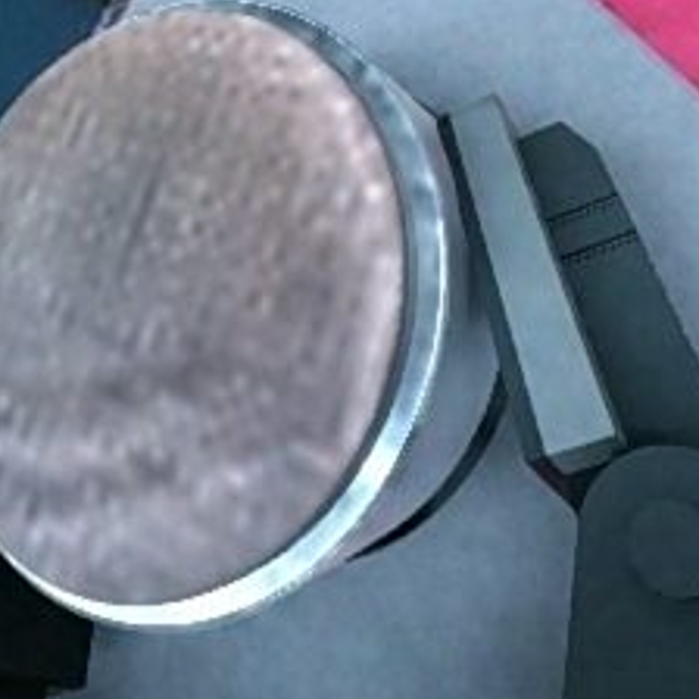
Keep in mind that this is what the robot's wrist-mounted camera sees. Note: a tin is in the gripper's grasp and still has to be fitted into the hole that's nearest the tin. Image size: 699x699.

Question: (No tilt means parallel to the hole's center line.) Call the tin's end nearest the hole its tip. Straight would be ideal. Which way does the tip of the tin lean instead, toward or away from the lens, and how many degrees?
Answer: Away from the lens, 3°
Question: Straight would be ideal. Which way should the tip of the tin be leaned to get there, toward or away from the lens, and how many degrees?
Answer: Toward the lens, 3°
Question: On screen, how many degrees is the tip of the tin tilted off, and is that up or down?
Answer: 4°, up
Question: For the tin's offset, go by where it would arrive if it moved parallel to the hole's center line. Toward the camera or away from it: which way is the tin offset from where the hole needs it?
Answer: Toward
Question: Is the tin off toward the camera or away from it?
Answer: toward
